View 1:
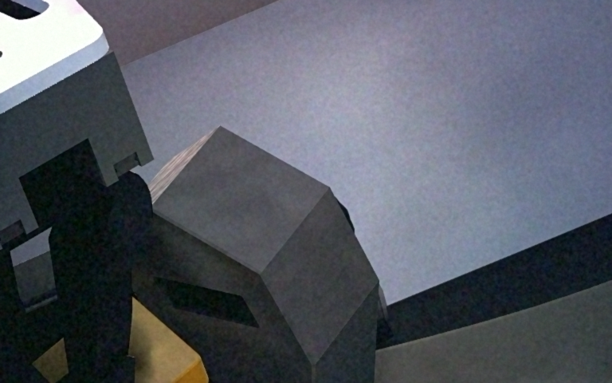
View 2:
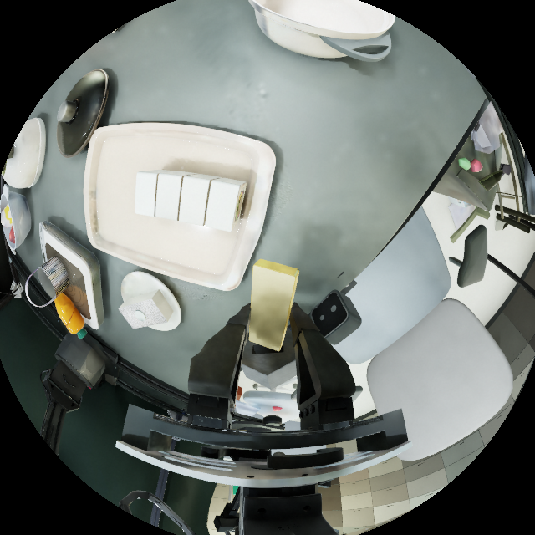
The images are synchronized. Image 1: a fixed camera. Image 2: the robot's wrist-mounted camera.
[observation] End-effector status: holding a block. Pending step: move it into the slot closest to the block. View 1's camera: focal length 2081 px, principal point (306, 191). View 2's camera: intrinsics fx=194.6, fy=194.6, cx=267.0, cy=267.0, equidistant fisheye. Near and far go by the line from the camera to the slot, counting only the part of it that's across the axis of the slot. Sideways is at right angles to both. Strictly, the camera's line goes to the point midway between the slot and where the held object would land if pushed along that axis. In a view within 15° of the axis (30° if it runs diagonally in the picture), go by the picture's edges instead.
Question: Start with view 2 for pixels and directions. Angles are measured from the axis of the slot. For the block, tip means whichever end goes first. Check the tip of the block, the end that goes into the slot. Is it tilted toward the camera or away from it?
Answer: Away from it
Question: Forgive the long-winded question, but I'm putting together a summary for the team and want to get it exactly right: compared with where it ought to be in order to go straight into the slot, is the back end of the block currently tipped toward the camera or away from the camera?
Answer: Toward
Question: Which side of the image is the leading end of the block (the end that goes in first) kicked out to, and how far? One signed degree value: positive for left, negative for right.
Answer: 14°
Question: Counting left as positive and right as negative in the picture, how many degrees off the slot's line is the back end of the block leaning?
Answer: -14°
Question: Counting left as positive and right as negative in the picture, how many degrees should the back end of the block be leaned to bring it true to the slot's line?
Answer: 14°
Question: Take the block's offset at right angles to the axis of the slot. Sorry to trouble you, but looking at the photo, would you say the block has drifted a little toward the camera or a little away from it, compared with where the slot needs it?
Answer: toward
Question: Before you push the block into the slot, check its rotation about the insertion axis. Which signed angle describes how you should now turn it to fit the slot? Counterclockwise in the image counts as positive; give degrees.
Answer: +19°
